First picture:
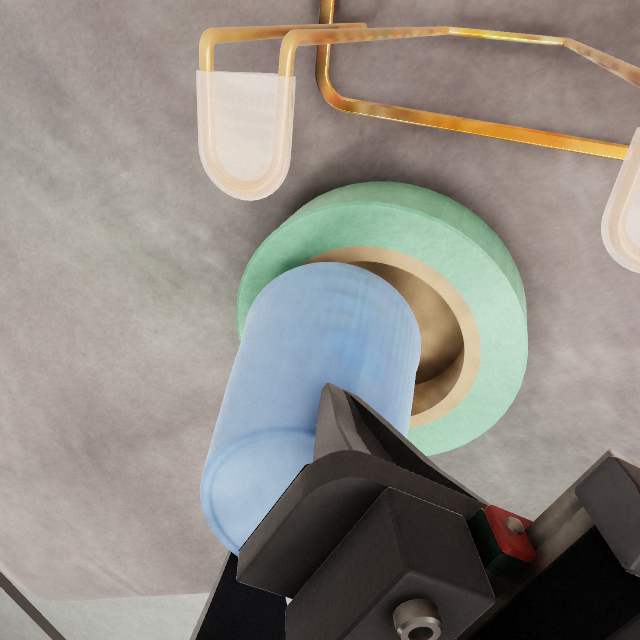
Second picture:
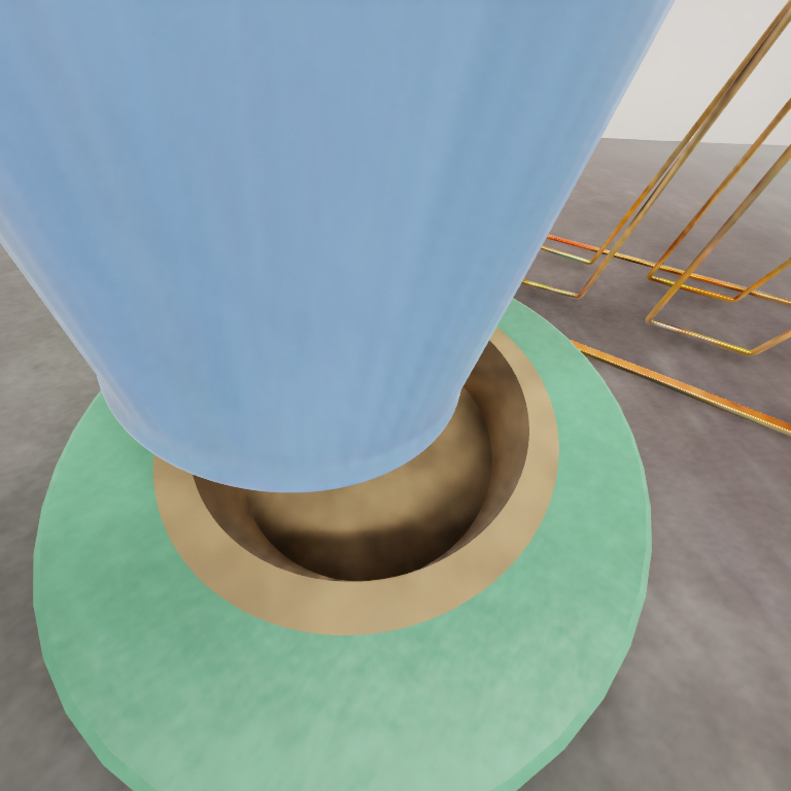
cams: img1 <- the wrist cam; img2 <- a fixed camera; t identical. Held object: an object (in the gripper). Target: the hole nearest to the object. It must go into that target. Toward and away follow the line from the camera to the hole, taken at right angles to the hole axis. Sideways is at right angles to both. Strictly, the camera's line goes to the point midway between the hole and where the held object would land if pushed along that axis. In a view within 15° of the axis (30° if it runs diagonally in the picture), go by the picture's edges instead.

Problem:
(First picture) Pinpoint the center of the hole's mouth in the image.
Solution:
(369, 346)

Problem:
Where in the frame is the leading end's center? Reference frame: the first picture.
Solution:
(330, 346)

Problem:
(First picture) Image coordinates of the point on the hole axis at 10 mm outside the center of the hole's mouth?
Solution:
(364, 357)

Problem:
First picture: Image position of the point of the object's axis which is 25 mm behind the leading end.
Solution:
(325, 372)

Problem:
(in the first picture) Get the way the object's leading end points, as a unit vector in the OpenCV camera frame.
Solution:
[0.12, -0.39, 0.91]

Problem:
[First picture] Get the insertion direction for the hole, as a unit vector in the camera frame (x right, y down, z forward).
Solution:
[0.31, -0.48, 0.82]

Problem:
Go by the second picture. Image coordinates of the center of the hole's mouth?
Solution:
(366, 386)

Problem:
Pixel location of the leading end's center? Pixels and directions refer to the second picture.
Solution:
(316, 334)

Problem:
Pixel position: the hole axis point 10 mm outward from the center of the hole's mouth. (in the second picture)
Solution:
(364, 362)

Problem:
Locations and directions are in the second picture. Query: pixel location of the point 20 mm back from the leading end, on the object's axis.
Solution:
(318, 261)

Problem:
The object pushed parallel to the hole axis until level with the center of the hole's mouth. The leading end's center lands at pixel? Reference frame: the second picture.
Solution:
(323, 359)

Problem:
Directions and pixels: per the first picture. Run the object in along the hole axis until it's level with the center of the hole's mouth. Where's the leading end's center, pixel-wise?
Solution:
(336, 336)

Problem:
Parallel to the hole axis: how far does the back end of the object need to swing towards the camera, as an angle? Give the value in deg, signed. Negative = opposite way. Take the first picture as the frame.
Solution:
-11

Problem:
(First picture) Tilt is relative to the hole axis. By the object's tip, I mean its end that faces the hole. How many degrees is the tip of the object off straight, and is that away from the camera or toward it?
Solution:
11°, away from the camera

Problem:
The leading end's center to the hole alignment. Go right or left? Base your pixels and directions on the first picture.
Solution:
right

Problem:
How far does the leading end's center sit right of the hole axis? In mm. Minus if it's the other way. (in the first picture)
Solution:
-16.6
